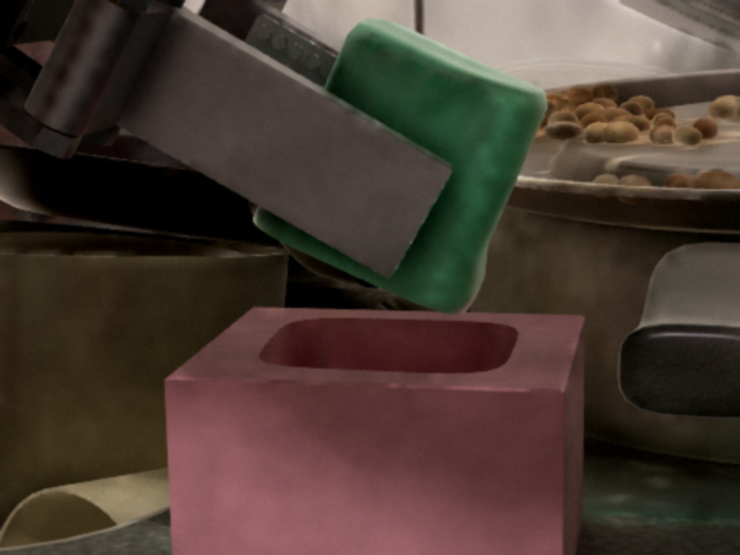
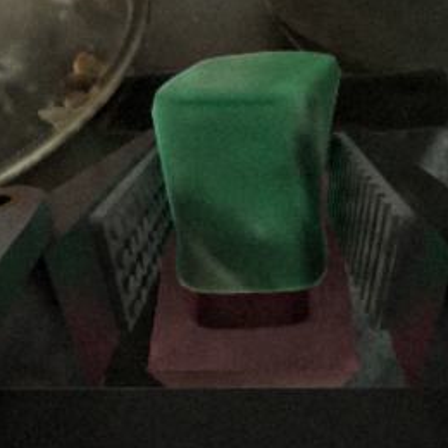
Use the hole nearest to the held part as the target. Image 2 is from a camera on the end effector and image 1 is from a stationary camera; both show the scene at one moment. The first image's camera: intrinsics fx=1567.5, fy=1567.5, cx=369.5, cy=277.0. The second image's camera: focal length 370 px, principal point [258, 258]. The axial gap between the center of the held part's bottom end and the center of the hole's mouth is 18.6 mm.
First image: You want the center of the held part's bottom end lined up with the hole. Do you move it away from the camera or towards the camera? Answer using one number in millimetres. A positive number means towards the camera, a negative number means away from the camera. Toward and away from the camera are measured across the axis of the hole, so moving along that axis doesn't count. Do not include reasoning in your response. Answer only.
0.3

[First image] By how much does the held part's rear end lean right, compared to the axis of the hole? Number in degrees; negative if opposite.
22.8

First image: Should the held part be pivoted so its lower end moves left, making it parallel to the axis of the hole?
No

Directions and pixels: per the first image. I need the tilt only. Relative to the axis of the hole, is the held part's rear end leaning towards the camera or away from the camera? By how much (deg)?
Towards, 4.8°

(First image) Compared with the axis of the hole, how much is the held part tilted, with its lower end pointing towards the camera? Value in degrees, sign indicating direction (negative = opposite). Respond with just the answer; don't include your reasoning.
-4.8

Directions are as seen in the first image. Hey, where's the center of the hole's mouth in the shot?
[389, 343]

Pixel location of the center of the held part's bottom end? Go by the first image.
[367, 253]

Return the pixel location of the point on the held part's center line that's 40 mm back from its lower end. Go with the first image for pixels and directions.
[443, 69]

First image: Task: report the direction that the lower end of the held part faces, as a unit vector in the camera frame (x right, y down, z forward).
[-0.37, 0.89, 0.26]

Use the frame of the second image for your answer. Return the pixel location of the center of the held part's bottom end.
[254, 237]

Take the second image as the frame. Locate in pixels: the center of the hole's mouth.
[253, 256]

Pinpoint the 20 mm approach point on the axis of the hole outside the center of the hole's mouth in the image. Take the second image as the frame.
[252, 222]

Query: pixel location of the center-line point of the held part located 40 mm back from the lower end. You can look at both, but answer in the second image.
[253, 88]

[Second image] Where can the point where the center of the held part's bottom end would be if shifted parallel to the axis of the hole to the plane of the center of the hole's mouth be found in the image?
[255, 266]

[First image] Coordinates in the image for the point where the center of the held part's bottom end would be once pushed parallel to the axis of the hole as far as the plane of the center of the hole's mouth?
[368, 343]
